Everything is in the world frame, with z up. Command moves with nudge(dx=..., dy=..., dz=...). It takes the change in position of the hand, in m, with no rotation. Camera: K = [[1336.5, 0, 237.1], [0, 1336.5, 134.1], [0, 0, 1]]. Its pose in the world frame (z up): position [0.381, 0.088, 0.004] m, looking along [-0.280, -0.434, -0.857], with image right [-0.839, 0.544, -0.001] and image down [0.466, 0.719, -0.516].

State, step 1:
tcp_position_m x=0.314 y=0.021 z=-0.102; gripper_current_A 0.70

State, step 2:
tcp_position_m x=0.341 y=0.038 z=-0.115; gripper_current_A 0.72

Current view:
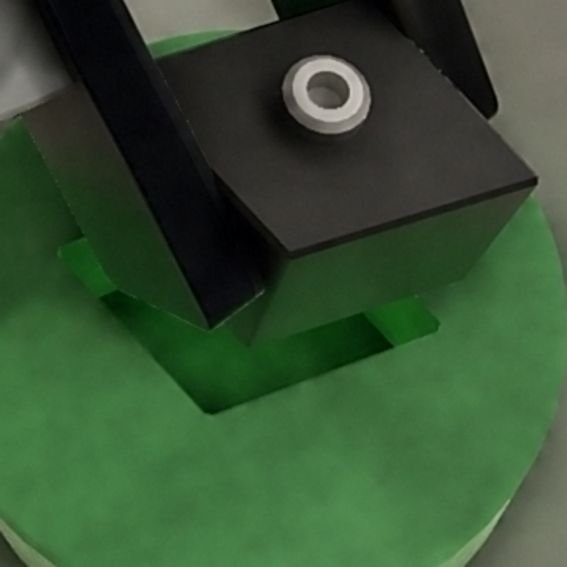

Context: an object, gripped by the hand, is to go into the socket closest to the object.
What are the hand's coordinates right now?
x=0.341 y=0.038 z=-0.115
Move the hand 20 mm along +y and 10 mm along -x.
nudge(dx=-0.010, dy=0.020, dz=0.000)
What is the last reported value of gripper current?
0.72 A
